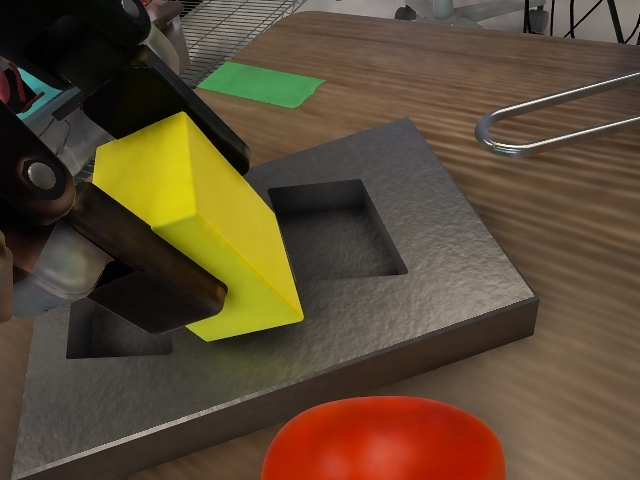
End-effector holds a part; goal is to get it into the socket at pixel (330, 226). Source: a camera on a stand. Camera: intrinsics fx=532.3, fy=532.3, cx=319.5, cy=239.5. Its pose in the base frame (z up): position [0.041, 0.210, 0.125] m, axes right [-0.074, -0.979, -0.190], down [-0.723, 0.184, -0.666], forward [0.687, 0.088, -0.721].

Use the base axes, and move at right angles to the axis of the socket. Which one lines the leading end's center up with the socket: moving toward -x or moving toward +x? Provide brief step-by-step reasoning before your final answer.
Move to the right ≈ 26.9 mm, along [0.21, -0.98, 0.00]
Move further from the camera ≈ 10.9 mm, along [0.98, 0.21, 0.00]
x: 26.9 × 0.21 + 10.9 × 0.98 = 16.3 mm
Answer: +x

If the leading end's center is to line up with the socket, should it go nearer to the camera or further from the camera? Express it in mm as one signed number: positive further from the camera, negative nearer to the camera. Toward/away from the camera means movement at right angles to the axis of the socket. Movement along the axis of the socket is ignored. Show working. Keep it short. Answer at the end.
Leading end at (243, 274), socket at (330, 226)
Gap along the axis ≈ 4.9 mm
Pushed straight in, it lands at (248, 286)
Its miss has a component of 28.5 px nearer to the camera
Scale that way ≈ 2.61 px/mm
Offset = 28.5 / 2.61 = 10.9 mm
Answer: 10.9

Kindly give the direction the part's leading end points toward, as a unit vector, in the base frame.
[0.01, -0.29, -0.96]

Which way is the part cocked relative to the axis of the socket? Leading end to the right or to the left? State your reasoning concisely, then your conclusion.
Leading end at (243, 274)
30 mm back along its center line: (168, 204)
If it were straight, that would be at (203, 191)
The difference has a component of 39.1 px to the left
At about 4.5 px/mm, that's 39.1 / 4.5 = 8.7 mm
Its rear end leans asin(8.7 / 30) = 17° that way, so its leading end points to the right
Answer: right

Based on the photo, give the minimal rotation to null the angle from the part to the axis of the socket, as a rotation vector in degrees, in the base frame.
[17, 1, 0]

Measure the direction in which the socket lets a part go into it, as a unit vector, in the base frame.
[0.00, 0.00, -1.00]
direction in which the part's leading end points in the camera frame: [0.47, 0.57, 0.67]
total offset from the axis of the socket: 29.1 mm
